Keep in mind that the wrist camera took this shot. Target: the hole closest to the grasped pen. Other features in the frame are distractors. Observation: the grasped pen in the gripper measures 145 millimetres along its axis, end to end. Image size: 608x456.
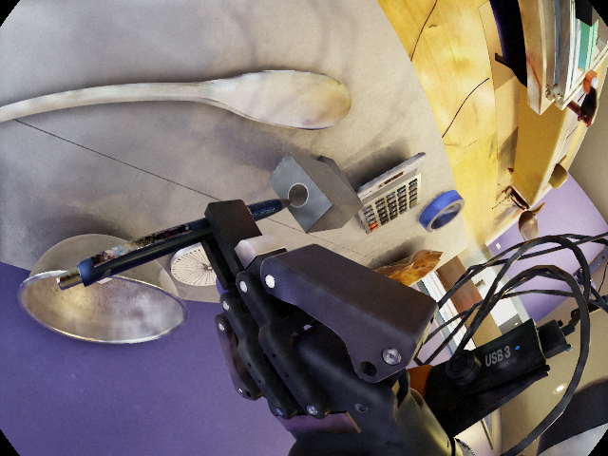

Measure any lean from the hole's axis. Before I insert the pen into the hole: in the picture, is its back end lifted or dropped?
Dropped
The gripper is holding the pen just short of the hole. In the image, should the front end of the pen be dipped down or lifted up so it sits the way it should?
down
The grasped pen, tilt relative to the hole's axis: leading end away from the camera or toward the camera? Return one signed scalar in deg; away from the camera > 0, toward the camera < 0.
-1
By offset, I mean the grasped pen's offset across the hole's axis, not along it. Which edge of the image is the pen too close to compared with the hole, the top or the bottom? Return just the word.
bottom
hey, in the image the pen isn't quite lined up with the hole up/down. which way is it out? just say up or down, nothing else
down
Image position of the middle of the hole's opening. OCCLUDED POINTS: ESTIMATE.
(297, 195)
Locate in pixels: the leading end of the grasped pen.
(290, 201)
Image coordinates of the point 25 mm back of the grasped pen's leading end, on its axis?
(265, 209)
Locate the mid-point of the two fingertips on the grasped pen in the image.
(218, 215)
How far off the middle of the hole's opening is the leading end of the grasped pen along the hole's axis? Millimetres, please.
8 mm
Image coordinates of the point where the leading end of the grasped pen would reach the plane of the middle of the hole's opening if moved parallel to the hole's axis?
(297, 201)
